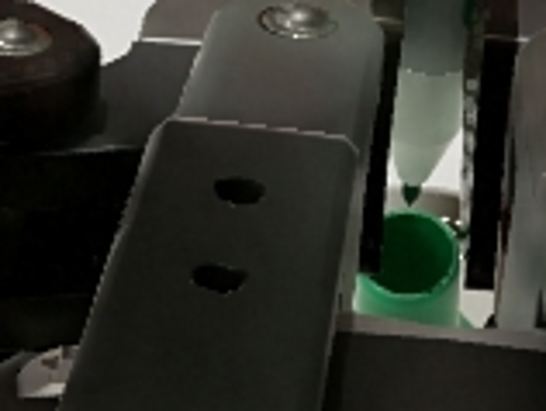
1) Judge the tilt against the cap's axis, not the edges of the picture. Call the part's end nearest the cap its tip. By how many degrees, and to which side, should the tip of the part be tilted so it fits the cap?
5° to the right
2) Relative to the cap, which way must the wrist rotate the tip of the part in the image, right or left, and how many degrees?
Right, 5 degrees
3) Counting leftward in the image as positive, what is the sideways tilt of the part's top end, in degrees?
-5°
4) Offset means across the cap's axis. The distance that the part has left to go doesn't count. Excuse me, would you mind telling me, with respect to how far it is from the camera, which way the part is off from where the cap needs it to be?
Too far from the camera
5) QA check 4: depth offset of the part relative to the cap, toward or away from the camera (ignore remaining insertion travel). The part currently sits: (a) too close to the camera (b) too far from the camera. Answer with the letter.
b
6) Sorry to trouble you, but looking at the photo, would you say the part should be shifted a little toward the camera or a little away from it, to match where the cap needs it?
toward
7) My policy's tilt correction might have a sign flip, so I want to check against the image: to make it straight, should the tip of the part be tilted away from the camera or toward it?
The tip should be tilted away from the camera.
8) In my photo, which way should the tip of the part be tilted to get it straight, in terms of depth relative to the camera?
Away from the camera
